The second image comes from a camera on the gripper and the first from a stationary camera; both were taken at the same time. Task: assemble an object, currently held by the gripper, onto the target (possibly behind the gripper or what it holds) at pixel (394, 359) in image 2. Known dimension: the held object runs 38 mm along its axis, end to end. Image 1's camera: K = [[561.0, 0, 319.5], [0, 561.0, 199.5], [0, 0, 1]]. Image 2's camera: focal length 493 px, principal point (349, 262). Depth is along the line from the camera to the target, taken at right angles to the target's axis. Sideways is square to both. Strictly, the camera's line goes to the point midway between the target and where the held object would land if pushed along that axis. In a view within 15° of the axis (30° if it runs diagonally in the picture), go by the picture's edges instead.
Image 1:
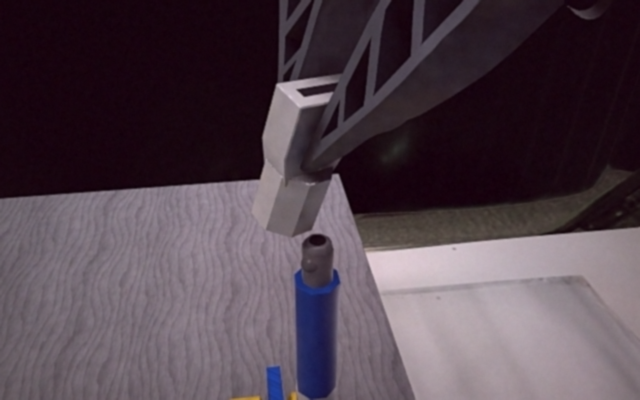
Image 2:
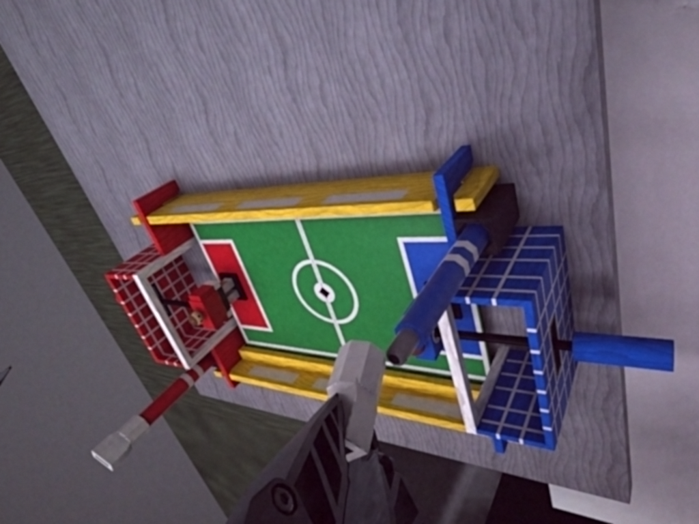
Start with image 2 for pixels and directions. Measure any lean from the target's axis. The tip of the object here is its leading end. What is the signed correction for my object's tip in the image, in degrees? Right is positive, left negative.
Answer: 16°
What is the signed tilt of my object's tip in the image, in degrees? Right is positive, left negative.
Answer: -16°
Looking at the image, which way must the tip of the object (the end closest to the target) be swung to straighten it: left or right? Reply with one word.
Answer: right
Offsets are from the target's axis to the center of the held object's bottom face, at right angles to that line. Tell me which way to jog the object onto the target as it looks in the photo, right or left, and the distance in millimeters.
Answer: Right, 10 millimeters
